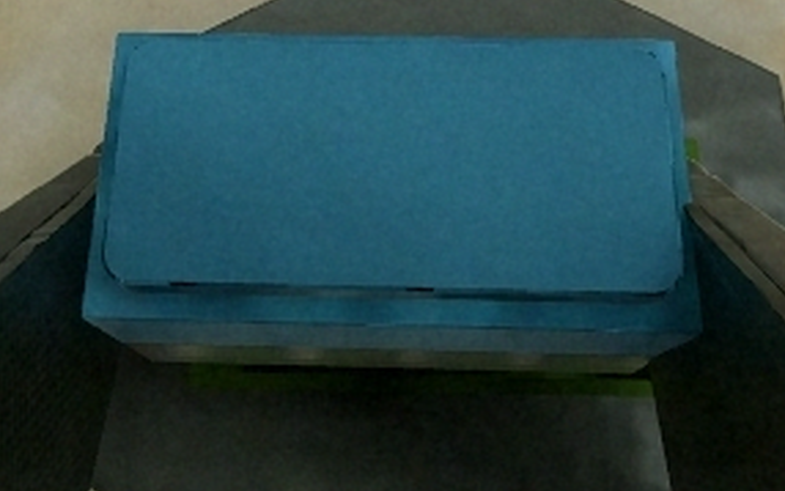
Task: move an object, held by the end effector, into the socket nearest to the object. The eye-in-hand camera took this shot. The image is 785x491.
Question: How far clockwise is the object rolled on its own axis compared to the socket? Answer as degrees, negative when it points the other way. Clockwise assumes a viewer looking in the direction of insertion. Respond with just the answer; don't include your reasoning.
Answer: 0

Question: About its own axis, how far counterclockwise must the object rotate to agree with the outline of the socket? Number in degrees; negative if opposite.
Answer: 0

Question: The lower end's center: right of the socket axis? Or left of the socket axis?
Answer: Left

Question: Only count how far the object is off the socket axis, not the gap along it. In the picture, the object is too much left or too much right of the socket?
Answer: Too much left

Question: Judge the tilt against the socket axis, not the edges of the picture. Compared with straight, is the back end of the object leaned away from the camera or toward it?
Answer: Toward the camera

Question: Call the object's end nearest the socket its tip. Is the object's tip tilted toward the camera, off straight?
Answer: No.

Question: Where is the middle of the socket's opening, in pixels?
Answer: (455, 256)

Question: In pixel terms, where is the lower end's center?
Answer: (391, 246)

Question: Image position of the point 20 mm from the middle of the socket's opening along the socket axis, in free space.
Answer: (464, 210)

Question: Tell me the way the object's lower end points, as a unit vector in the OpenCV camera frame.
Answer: [0.03, 0.44, 0.90]

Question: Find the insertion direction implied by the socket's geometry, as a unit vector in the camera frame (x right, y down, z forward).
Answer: [0.02, 0.52, 0.85]

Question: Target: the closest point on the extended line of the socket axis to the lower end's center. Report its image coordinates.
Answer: (457, 246)

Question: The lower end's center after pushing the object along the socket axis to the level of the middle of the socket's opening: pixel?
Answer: (391, 256)
